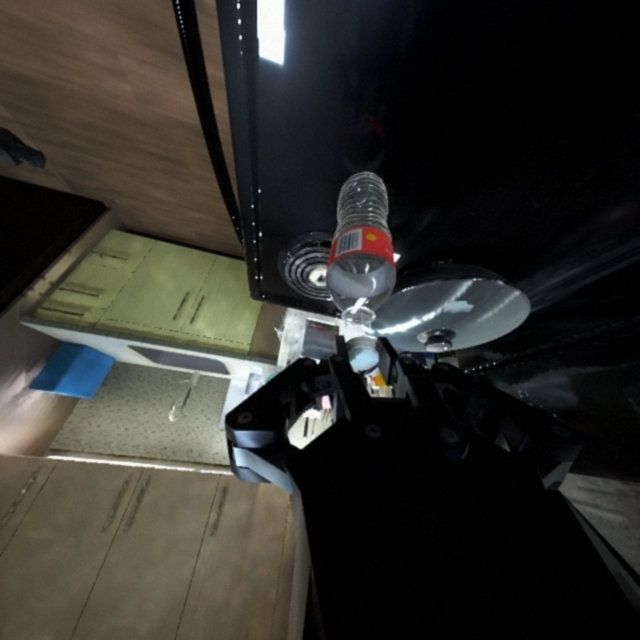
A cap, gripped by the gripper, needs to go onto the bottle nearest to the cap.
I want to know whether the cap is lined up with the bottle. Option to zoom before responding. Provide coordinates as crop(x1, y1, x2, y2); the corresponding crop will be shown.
crop(310, 310, 410, 410)
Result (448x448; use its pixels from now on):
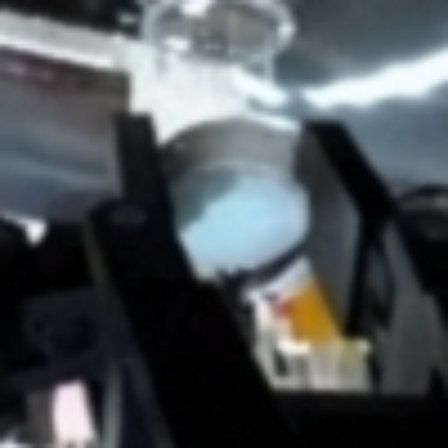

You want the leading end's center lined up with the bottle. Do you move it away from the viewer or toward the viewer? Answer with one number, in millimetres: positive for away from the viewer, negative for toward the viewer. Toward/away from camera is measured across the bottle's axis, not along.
-2

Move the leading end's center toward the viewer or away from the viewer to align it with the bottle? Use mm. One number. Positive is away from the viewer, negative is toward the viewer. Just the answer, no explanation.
-2

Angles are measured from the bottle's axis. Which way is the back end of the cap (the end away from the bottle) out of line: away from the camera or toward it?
Toward it

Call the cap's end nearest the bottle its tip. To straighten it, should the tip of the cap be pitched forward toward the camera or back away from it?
The tip should be pitched forward toward the camera.

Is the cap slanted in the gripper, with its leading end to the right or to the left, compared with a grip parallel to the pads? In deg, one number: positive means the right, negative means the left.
-1

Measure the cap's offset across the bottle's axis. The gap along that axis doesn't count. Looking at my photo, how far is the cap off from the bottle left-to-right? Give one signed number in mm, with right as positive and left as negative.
+2 mm

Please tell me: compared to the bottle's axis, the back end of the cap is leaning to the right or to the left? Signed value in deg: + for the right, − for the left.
8

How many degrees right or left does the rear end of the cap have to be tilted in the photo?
8° left.

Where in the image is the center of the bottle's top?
[213, 75]

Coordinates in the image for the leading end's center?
[223, 173]

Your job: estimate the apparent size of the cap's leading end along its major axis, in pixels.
161 px

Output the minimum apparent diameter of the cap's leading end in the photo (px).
107 px

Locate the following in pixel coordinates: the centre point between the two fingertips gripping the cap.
[220, 164]

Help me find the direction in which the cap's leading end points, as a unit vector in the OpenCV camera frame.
[0.02, -0.63, 0.78]

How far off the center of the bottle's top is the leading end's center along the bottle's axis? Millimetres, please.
19 mm

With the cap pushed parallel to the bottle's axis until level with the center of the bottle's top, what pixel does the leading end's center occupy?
[224, 81]

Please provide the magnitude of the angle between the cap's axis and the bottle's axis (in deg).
22°
